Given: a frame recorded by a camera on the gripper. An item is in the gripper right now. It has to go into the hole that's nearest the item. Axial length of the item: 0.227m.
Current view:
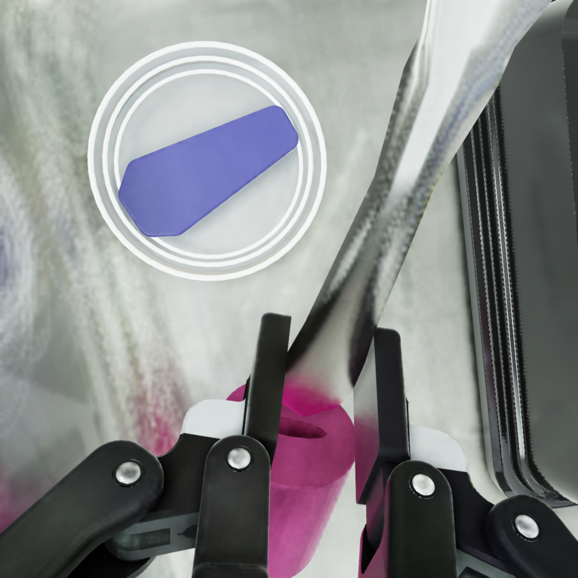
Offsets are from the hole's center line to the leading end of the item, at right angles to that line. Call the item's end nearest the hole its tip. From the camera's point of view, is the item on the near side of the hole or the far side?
The near side.
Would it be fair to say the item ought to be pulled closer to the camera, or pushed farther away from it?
pushed
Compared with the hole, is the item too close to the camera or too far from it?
Too close
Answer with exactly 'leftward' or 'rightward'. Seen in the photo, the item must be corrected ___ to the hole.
leftward
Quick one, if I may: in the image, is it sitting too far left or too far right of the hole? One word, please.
right
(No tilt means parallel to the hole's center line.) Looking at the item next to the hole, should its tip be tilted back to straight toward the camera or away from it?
Its tip should be tilted back toward the camera.
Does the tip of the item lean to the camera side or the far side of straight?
It leans to the far side, by 21°.
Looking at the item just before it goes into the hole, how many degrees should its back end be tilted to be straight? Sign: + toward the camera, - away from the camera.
-21°
